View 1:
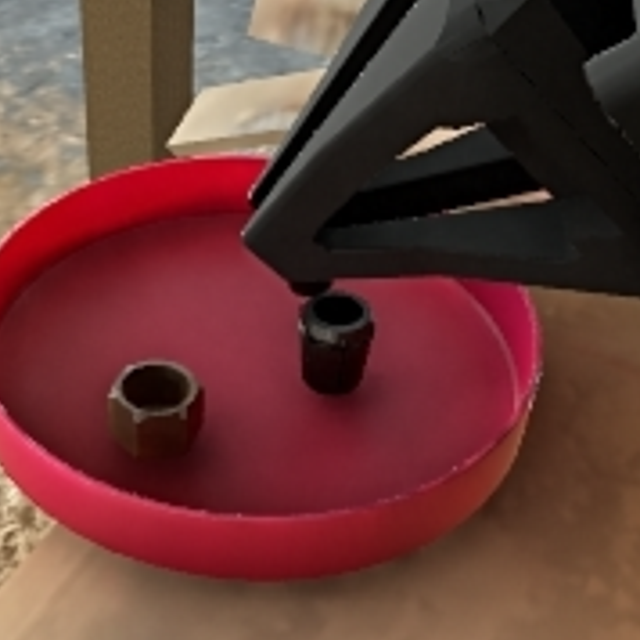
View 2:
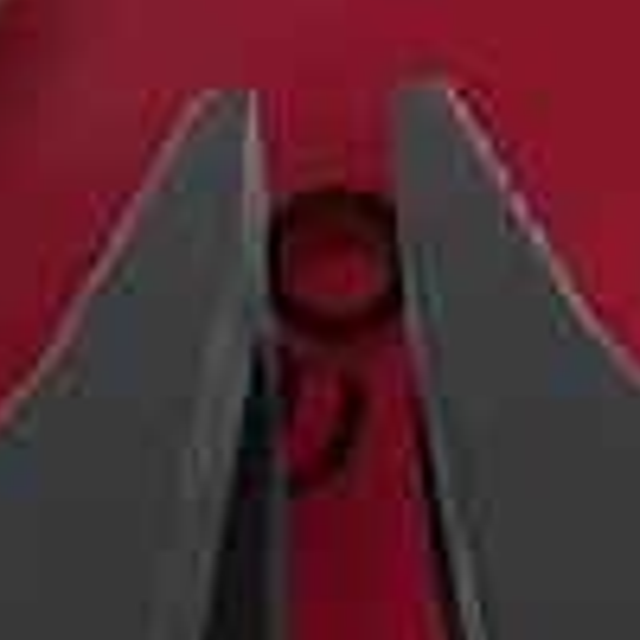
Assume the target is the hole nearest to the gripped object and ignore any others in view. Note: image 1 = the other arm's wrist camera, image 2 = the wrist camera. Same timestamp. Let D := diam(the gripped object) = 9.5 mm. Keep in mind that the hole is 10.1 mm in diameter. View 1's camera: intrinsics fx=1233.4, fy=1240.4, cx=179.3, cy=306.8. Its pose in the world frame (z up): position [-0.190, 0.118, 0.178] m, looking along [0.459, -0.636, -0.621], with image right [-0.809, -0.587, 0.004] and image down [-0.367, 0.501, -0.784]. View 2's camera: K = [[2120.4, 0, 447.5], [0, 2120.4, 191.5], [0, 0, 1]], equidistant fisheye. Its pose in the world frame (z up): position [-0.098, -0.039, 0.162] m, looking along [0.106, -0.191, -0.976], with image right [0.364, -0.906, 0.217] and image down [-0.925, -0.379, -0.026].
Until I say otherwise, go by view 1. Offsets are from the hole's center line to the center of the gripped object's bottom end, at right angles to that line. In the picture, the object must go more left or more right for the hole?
More right
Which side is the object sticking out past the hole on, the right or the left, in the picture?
left
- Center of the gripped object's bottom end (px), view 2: (347, 305)
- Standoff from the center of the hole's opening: 2.4 mm
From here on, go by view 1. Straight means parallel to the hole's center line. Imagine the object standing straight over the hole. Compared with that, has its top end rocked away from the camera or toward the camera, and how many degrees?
Toward the camera, 11 degrees.
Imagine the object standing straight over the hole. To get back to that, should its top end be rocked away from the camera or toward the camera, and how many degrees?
Away from the camera, 11 degrees.
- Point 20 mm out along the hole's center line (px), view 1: (346, 229)
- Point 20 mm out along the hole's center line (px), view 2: (310, 425)
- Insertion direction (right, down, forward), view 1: [0.00, 0.78, 0.62]
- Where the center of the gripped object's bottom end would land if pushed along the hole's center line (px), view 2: (341, 304)
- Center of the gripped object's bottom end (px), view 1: (311, 281)
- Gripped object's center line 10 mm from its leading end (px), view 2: (340, 276)
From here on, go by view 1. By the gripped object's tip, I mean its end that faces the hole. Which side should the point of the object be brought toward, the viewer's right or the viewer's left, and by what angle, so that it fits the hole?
The viewer's left, 13°
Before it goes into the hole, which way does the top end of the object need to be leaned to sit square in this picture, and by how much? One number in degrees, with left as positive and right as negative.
-13°
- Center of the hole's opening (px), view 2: (264, 401)
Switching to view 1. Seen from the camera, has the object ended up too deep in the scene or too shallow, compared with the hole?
Too deep
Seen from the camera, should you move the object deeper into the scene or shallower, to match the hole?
Shallower
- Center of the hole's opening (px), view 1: (338, 310)
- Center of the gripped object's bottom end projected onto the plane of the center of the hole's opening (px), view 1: (310, 290)
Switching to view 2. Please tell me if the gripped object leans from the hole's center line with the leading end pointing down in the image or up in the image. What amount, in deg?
Down, 12 degrees
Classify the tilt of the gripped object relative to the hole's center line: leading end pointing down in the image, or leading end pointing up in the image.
Down
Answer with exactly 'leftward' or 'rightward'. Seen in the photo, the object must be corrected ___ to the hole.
leftward
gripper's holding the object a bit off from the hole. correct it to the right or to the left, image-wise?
to the left
